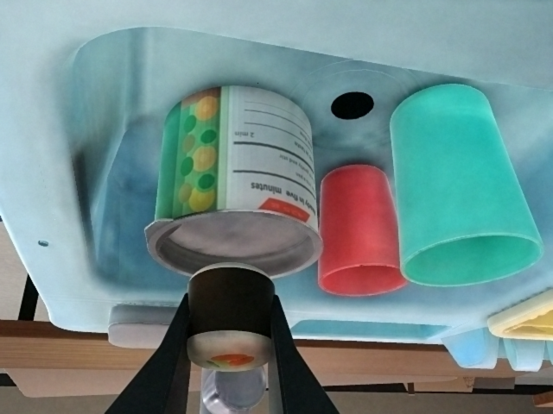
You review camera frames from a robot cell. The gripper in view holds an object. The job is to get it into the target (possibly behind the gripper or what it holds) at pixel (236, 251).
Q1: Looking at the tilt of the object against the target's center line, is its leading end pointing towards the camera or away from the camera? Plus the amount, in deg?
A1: 4 deg away
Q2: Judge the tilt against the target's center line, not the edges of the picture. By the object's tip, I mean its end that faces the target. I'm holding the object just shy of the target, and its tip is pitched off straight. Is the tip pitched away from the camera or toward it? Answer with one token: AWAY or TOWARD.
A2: AWAY
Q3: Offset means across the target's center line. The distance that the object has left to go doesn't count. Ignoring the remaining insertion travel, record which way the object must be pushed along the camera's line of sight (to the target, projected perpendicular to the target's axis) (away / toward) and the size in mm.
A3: Toward, 4.5 mm
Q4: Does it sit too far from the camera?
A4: Yes.
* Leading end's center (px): (231, 277)
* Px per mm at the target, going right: 2.6
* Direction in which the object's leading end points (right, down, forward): [-0.03, -0.84, 0.54]
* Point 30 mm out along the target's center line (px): (235, 328)
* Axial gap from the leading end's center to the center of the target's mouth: 9.0 mm
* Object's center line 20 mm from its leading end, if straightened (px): (230, 329)
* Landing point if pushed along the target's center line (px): (232, 256)
